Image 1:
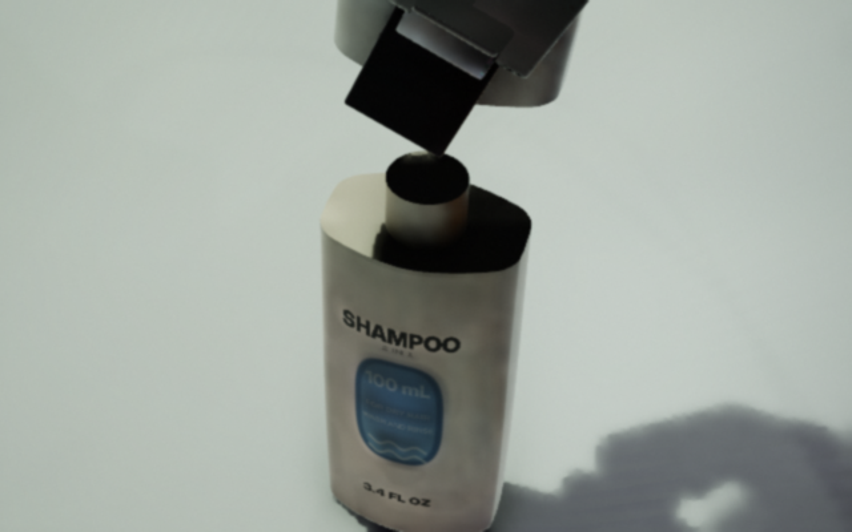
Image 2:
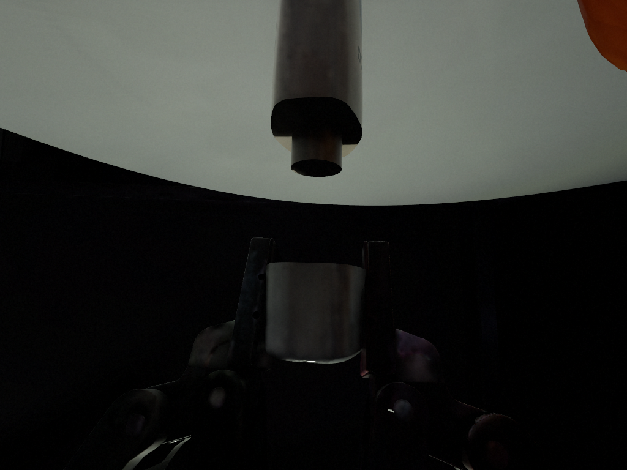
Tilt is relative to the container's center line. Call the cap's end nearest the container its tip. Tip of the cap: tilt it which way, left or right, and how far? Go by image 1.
6° to the right
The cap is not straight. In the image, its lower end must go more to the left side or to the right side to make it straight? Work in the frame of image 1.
right
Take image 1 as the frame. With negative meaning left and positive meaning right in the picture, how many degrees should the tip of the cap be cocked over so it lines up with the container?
6°
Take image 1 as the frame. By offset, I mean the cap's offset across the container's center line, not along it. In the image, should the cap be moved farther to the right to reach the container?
No
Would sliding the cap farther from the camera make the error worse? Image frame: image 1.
No
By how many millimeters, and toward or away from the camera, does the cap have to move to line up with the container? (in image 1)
3 mm away from the camera.
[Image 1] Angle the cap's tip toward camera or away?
toward
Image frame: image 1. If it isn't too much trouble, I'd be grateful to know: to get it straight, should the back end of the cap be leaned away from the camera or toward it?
Away
